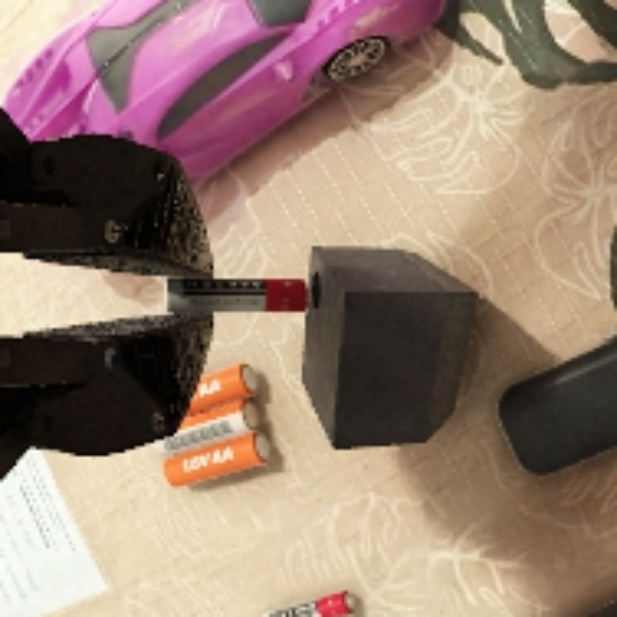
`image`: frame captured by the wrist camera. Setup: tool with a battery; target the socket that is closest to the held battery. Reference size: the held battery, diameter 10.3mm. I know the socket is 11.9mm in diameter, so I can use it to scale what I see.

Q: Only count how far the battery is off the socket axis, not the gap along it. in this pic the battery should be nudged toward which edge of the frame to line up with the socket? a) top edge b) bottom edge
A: a
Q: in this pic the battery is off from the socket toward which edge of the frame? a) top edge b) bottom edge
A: b
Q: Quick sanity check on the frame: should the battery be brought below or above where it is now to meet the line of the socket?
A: Above
